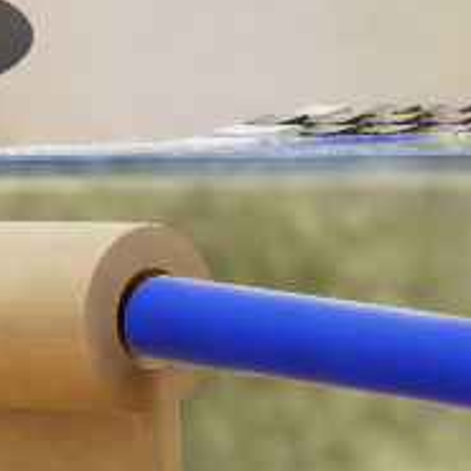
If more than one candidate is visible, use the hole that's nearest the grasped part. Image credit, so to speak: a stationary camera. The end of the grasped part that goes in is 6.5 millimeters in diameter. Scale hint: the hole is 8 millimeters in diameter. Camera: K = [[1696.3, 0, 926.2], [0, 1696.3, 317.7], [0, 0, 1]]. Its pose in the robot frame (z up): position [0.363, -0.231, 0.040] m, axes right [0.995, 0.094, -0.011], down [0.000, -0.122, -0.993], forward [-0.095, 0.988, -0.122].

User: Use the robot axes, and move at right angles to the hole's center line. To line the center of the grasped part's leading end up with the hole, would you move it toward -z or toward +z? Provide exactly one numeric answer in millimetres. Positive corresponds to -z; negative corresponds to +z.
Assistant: 0.5
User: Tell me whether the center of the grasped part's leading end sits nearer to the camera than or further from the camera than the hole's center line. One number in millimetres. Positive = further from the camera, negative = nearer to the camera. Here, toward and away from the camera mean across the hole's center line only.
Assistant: -2.8
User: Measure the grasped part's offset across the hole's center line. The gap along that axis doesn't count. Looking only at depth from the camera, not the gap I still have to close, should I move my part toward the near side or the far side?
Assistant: Toward the far side.
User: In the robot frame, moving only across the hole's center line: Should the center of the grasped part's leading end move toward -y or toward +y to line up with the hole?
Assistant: +y
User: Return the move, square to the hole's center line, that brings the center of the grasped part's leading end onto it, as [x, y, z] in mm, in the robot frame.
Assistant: [0.5, 2.7, -0.5]
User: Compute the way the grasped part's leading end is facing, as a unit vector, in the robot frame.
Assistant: [-0.98, 0.20, 0.10]
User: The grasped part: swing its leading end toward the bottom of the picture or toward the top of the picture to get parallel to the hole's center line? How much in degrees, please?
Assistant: down, 6 deg
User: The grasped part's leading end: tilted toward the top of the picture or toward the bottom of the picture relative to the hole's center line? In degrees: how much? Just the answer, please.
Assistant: up, 6 deg
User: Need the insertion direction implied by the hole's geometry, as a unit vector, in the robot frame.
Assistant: [-0.98, 0.18, 0.00]
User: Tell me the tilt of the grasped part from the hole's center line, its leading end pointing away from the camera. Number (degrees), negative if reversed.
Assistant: 0
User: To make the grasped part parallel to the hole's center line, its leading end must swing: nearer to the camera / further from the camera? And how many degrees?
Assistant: 0 deg
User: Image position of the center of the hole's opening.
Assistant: [153, 318]
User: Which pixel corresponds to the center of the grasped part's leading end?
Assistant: [153, 317]
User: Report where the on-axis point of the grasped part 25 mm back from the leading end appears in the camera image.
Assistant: [437, 359]
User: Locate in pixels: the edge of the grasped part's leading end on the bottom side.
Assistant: [148, 359]
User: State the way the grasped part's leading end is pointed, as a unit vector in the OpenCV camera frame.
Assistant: [-0.95, -0.12, 0.28]
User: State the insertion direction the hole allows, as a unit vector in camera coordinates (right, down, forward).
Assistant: [-0.96, -0.02, 0.27]
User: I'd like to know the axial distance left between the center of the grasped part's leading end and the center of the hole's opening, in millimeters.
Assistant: 2.3 mm
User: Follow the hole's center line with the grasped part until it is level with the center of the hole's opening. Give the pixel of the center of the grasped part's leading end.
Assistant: [128, 316]
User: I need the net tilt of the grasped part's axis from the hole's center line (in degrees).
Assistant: 6 deg
